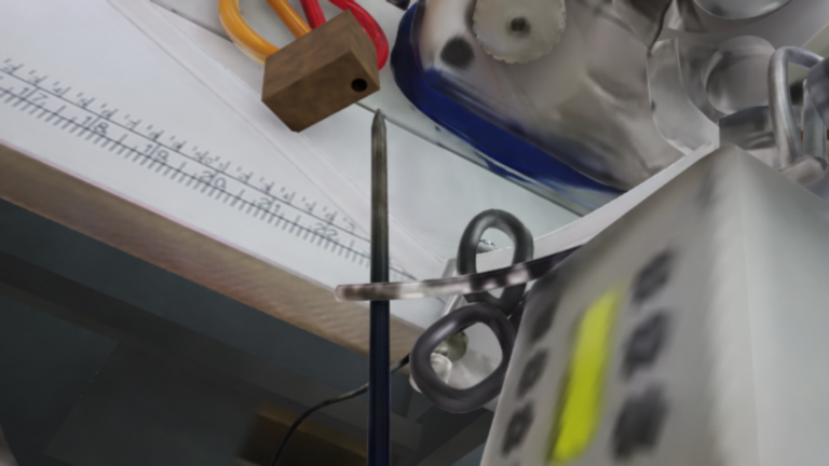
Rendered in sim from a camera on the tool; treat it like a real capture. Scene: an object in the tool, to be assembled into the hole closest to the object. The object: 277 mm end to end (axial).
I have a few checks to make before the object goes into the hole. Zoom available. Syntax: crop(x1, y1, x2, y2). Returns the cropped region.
crop(330, 50, 460, 180)
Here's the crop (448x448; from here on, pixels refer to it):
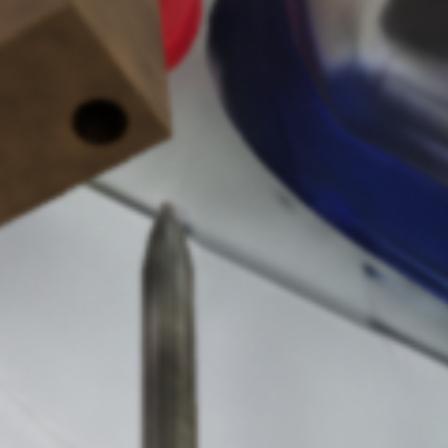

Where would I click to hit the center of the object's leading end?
(167, 205)

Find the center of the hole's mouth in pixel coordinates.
(100, 122)

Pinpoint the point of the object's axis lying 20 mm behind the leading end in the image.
(165, 320)

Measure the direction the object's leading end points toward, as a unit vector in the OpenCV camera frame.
[-0.03, -0.81, 0.59]

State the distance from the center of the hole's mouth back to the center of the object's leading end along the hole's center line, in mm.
21.3

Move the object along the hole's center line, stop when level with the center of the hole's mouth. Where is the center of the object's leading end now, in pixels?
(156, 101)

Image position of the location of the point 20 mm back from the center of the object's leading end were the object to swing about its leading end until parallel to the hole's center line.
(178, 314)

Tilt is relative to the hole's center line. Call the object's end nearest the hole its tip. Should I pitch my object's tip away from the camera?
Yes.

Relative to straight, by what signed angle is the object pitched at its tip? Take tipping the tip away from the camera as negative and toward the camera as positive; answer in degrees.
+2°

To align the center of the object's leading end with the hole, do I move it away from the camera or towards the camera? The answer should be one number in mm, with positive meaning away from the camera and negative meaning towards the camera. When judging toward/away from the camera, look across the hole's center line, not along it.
2.7

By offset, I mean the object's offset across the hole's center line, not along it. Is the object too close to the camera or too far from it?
Too close

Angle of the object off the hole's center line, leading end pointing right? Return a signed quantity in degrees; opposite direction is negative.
4

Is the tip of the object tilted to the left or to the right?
The tip is tilted to the right.
